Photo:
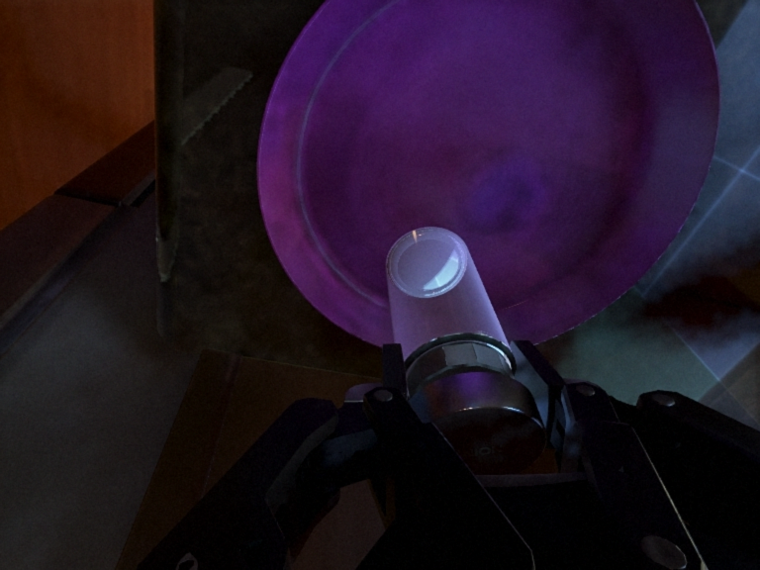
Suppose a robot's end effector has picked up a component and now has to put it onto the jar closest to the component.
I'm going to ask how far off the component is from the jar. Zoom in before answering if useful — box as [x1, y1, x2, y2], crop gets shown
[340, 240, 570, 470]
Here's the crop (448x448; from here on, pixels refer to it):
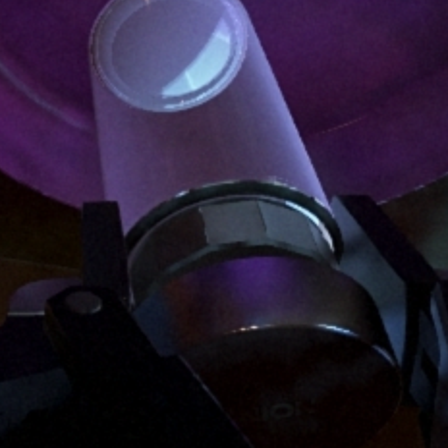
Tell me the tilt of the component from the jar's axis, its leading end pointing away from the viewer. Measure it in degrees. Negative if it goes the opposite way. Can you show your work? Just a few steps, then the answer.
If it were straight, the component would be seen about 54° from end-on
It's seen about 56° from end-on
Its rear end leans 56 - 54 = 2° away from the viewer, so its leading end points toward the viewer
=> -2
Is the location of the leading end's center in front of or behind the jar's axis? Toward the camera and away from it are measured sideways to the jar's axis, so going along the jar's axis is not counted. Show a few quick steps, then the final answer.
Leading end at (248, 342), jar at (240, 313)
Gap along the axis ≈ 7.8 mm
Pushed straight on, it lands at (238, 305)
Its miss has a component of 8.6 px toward the viewer
Scale that way ≈ 3.66 px/mm
Offset = 8.6 / 3.66 = 2.3 mm
=> In front
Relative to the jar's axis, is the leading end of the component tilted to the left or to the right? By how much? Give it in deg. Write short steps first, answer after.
Leading end at (248, 342)
10 mm back along its center line: (260, 396)
If it were straight, that would be at (261, 395)
The difference has a component of 2.0 px to the left
At about 6.39 px/mm, that's 2.0 / 6.39 = 0.3 mm
Its rear end leans asin(0.3 / 10) = 2° that way, so its leading end points to the right
=> Right, 2 degrees
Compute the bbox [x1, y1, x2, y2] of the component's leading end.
[119, 256, 379, 413]
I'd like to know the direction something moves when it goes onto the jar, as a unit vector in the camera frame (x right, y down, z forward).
[-0.05, -0.58, 0.81]
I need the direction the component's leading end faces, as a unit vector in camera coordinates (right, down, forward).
[-0.03, -0.61, 0.79]
